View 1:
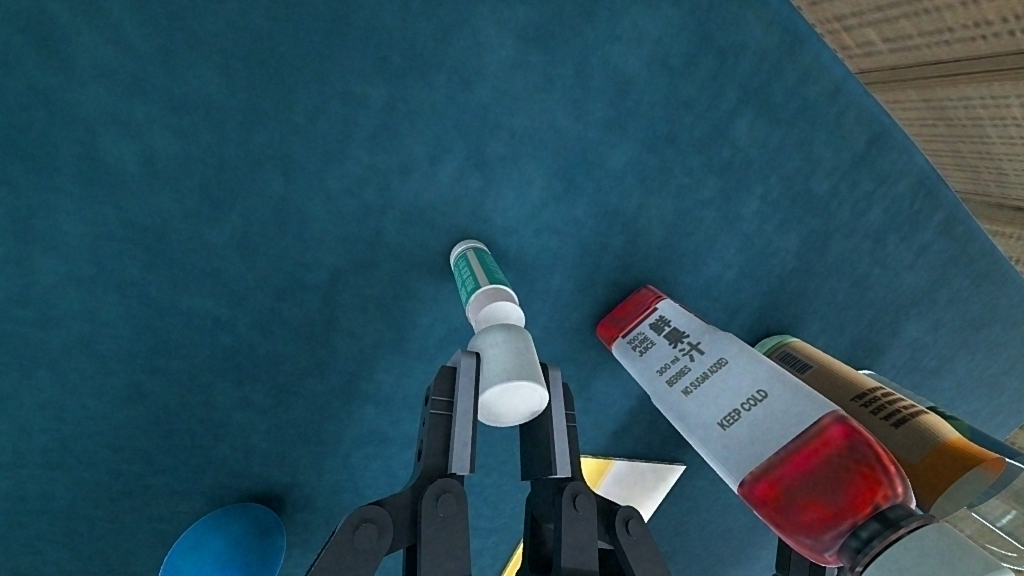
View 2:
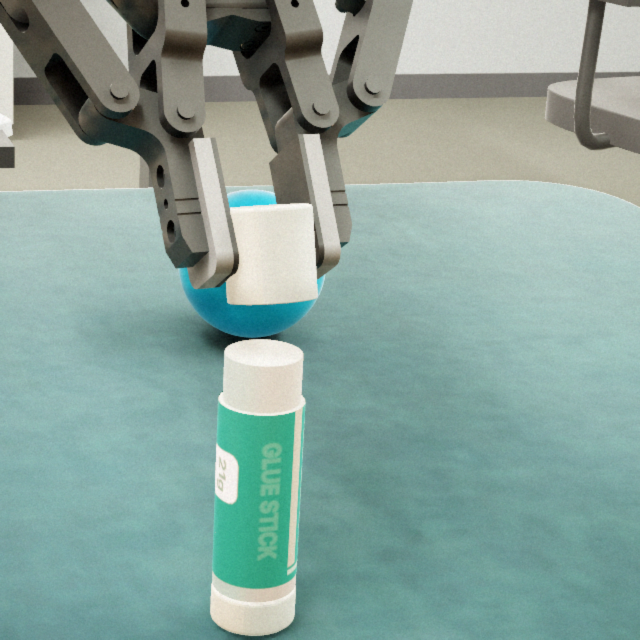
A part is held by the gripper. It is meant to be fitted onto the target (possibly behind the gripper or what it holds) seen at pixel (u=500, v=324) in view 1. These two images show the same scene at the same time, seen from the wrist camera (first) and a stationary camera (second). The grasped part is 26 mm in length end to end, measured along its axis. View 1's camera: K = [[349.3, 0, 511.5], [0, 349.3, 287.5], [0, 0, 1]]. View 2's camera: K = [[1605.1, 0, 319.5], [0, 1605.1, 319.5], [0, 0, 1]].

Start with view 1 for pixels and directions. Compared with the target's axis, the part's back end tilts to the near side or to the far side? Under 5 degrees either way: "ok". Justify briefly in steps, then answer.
Leading end at (500, 346)
20 mm back along its center line: (508, 391)
If it were straight, that would be at (514, 380)
The difference has a component of 8.9 px to the far side
At about 2.26 px/mm, that's 8.9 / 2.26 = 3.9 mm
Its back end leans asin(3.9 / 20) = 11° that way, so its leading end points to the near side
=> far side

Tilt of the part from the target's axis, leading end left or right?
right

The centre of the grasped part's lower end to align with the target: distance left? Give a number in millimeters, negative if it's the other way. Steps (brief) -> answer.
Leading end at (500, 346), target at (500, 324)
Gap along the axis ≈ 14.3 mm
Pushed straight on, it lands at (492, 327)
Its miss has a component of 8.1 px left
Scale that way ≈ 2.4 px/mm
Offset = 8.1 / 2.4 = 3.4 mm
=> -3.4
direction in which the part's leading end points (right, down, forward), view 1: [-0.17, -0.62, 0.77]
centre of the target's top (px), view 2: (264, 351)
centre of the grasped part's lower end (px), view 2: (272, 300)
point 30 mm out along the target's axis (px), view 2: (269, 248)
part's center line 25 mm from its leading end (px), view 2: (267, 209)
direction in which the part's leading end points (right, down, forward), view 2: [0.06, 0.99, 0.10]
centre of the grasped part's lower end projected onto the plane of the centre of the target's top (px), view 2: (270, 348)
